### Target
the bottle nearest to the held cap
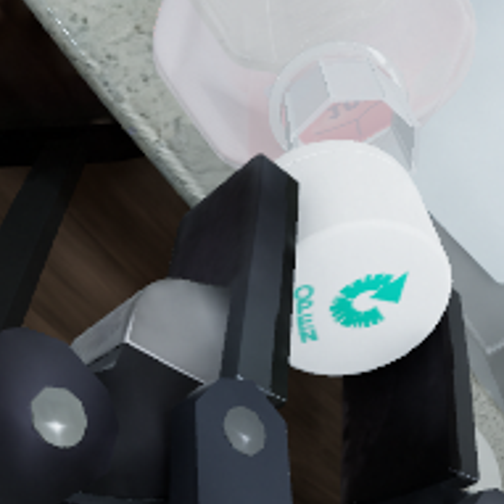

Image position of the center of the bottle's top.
[356, 153]
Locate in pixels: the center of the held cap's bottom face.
[327, 223]
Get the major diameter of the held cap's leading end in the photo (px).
187 px
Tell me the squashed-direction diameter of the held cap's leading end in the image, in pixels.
151 px
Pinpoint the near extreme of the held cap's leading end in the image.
[303, 144]
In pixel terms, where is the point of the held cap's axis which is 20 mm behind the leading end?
[354, 294]
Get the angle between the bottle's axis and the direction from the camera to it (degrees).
30.6 degrees
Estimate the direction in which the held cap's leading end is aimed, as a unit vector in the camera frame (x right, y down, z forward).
[-0.19, -0.40, 0.90]
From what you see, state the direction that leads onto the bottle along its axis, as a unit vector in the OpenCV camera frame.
[-0.12, -0.43, 0.90]
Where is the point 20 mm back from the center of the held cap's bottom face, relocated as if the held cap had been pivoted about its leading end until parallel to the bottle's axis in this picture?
[344, 298]
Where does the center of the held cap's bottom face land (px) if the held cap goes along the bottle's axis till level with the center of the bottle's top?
[315, 167]
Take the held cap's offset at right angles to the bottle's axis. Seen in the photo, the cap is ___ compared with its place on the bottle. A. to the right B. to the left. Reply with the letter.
B
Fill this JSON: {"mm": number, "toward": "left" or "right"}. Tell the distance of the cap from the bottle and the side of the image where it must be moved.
{"mm": 9, "toward": "right"}
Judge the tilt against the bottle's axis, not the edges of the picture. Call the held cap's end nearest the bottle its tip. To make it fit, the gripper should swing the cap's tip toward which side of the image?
Right
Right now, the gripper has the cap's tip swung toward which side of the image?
Left
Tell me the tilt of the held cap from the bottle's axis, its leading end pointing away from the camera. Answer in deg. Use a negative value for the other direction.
0.5
